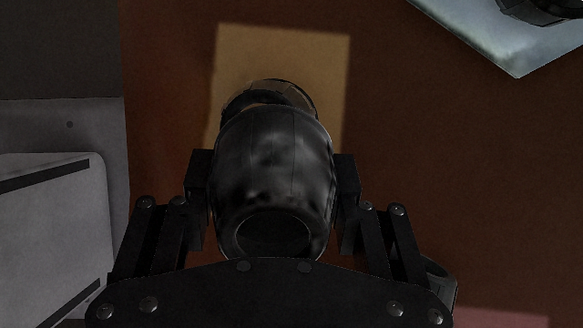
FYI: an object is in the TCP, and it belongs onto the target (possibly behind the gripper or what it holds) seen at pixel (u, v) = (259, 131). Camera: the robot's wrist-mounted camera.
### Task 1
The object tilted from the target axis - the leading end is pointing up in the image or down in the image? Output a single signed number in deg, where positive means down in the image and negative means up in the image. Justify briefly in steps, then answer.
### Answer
Leading end at [273, 156]
30 mm back along its center line: [273, 207]
If it were straight, that would be at [262, 168]
The difference has a component of 40.9 px down in the image
At about 2.97 px/mm, that's 40.9 / 2.97 = 13.8 mm
Its tail end leans asin(13.8 / 30) = 27° that way, so its leading end points up in the image
So: -27

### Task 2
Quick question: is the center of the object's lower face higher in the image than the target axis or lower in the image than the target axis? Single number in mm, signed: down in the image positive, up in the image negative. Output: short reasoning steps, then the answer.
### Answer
Leading end at [273, 156], target at [259, 131]
Gap along the axis ≈ 12.5 mm
Pushed straight on, it lands at [277, 153]
Its miss has a component of 21.7 px down in the image
Scale that way ≈ 2.4 px/mm
Offset = 21.7 / 2.4 = 9.0 mm
So: +9.0

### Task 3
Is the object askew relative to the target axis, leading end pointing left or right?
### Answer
left

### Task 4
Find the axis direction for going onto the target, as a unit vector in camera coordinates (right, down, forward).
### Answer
[0.08, -0.14, 0.99]

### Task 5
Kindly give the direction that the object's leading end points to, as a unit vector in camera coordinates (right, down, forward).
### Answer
[-0.02, -0.58, 0.81]

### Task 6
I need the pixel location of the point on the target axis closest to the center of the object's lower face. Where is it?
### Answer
[254, 133]

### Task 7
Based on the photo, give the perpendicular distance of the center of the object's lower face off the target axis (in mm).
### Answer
11.6 mm
